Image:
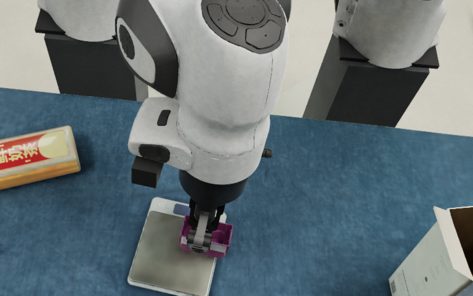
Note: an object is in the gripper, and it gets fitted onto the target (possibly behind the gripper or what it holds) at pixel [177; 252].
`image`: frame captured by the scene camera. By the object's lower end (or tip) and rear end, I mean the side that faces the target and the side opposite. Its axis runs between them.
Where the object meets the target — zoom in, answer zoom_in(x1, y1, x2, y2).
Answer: zoom_in(90, 26, 360, 296)
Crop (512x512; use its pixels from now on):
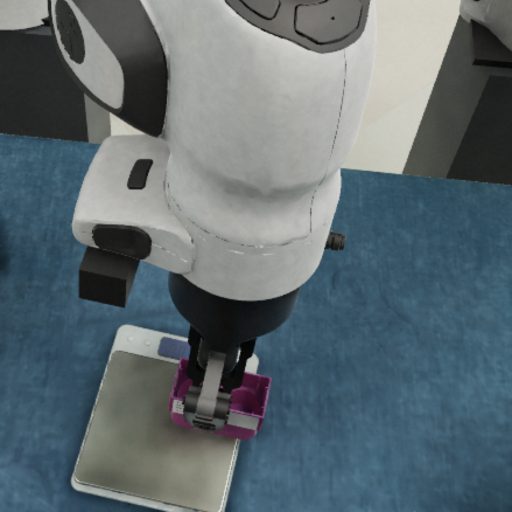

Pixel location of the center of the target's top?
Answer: (165, 428)

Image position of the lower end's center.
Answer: (215, 415)

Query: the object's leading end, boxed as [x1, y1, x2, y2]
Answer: [168, 388, 261, 442]

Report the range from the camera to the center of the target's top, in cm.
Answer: 72.7 cm

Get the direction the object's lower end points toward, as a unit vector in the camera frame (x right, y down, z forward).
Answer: [-0.15, 0.62, 0.77]

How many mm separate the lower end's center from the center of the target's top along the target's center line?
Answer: 5.6 mm

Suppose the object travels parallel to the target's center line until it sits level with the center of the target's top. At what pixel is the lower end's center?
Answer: (215, 418)

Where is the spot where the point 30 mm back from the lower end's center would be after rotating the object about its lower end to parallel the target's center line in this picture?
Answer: (217, 398)

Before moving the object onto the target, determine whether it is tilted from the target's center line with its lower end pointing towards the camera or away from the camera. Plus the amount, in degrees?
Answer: towards, 8°

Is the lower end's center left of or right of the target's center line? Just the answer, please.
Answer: right

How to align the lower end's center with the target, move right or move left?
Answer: left

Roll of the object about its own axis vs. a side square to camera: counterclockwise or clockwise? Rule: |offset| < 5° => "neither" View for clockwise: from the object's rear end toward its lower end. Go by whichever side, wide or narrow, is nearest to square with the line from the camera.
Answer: neither

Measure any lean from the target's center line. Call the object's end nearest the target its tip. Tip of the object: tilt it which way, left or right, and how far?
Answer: 3° to the right

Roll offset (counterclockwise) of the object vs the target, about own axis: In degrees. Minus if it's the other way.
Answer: 1

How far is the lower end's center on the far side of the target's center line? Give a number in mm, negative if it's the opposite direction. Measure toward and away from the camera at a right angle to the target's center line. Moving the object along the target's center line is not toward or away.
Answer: 10.0

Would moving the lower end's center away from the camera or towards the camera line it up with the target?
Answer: towards
